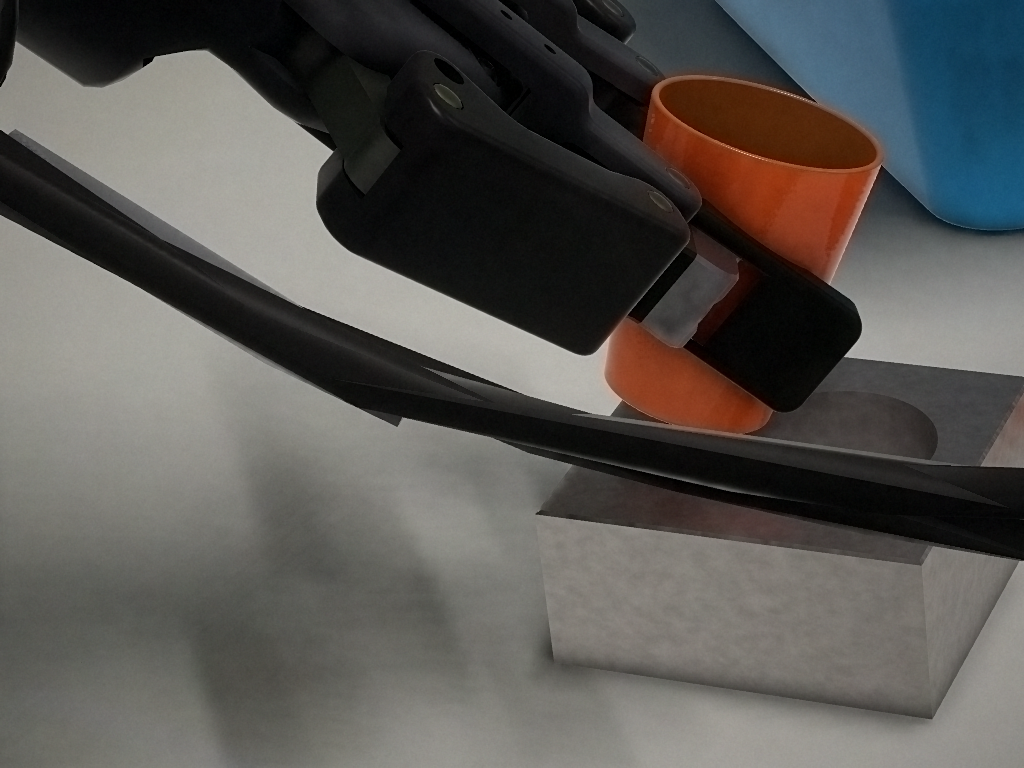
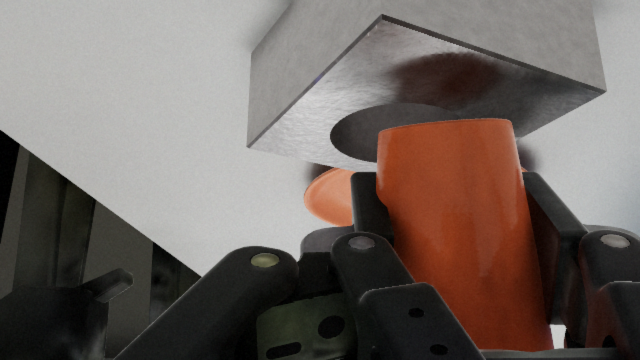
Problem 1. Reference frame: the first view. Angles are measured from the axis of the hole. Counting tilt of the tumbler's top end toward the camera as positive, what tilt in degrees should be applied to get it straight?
7°

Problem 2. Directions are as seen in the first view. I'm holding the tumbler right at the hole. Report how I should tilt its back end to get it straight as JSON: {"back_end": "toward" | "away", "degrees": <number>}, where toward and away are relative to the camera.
{"back_end": "toward", "degrees": 7}

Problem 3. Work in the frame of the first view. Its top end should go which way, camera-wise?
Toward the camera.

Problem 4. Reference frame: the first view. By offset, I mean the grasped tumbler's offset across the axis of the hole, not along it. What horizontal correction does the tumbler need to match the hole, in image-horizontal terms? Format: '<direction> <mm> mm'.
right 24.8 mm

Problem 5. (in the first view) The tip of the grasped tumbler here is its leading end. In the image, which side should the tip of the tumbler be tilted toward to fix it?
Right

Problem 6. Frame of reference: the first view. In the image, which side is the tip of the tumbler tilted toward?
Left

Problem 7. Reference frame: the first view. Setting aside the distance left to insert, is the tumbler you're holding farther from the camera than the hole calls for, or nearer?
Farther
